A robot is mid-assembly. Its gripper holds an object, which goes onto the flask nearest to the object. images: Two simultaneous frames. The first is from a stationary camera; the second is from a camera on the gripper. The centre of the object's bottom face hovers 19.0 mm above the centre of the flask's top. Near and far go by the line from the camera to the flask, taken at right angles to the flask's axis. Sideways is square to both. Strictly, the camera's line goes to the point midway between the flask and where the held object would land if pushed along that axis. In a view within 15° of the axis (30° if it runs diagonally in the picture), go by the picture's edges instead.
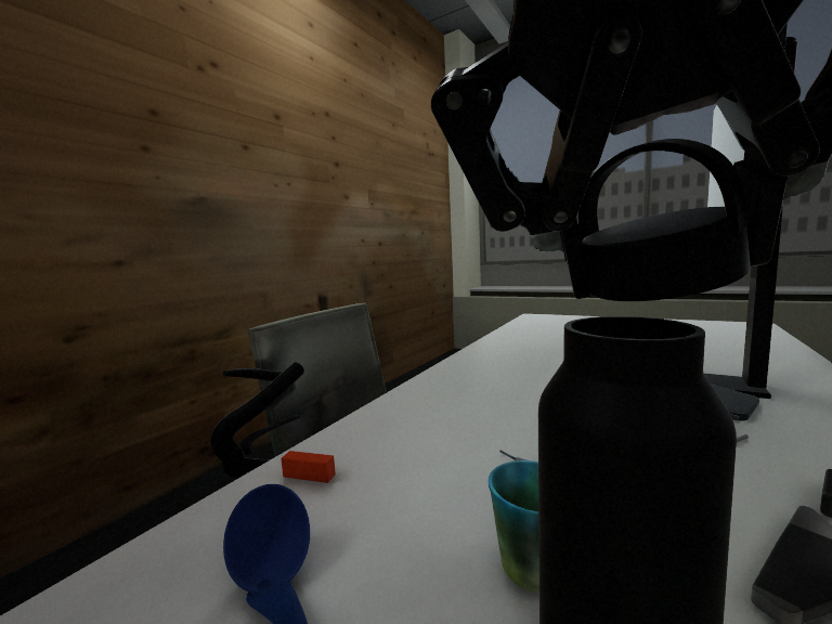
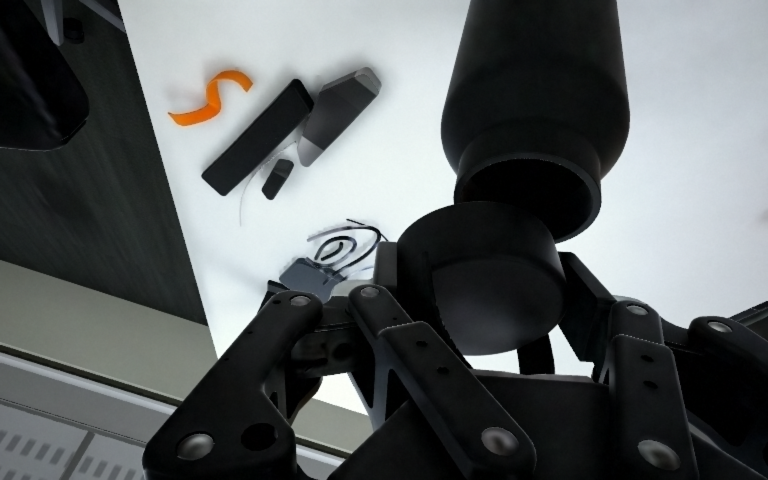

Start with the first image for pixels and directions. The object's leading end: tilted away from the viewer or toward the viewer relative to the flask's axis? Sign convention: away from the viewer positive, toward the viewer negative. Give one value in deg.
+11
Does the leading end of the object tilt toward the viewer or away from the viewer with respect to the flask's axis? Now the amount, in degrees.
away, 11°
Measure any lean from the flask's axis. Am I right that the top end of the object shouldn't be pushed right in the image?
No
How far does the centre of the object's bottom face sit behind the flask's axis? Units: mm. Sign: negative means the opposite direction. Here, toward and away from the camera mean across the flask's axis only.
+17.3
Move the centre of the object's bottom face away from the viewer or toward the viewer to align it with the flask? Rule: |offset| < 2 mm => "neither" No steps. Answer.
toward
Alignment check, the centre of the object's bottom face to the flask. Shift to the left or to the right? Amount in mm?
left, 11.0 mm
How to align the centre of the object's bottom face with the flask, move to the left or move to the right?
left
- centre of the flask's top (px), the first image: [629, 326]
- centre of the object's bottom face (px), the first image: [660, 278]
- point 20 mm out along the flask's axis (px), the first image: [630, 279]
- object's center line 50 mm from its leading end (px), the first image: [644, 162]
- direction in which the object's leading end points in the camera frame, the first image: [0.28, 0.93, 0.23]
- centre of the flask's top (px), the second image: [523, 205]
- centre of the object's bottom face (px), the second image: [471, 260]
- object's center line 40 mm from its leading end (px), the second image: [483, 356]
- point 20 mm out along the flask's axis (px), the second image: [520, 249]
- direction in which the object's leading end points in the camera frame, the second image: [0.04, -0.71, 0.70]
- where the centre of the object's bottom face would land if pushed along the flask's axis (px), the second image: [477, 222]
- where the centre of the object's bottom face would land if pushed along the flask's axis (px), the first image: [658, 320]
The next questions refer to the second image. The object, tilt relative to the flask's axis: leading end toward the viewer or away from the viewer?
away
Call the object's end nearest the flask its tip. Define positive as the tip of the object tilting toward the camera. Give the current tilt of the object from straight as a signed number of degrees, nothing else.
-7
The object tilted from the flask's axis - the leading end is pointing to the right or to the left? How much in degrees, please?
left, 12°
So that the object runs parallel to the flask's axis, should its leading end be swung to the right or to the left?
right
